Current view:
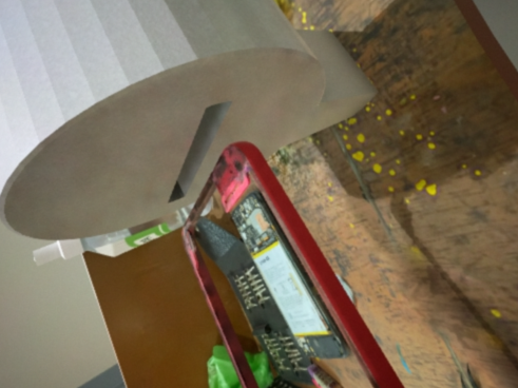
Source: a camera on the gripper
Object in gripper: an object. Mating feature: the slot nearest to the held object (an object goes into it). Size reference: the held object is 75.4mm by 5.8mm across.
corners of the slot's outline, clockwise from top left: [206, 106], [233, 100], [184, 196], [167, 203]

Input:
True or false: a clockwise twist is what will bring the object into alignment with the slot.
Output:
False
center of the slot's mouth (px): [192, 163]
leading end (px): [205, 191]

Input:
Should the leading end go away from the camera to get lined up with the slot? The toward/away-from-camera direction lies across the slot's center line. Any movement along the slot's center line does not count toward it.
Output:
no
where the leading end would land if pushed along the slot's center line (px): [193, 166]
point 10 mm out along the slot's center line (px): [203, 186]

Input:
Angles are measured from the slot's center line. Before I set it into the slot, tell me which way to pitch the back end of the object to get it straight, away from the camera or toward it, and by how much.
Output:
Away from the camera by 7°

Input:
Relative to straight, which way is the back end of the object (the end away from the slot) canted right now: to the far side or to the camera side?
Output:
Camera side
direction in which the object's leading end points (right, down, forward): [-0.47, -0.77, 0.43]
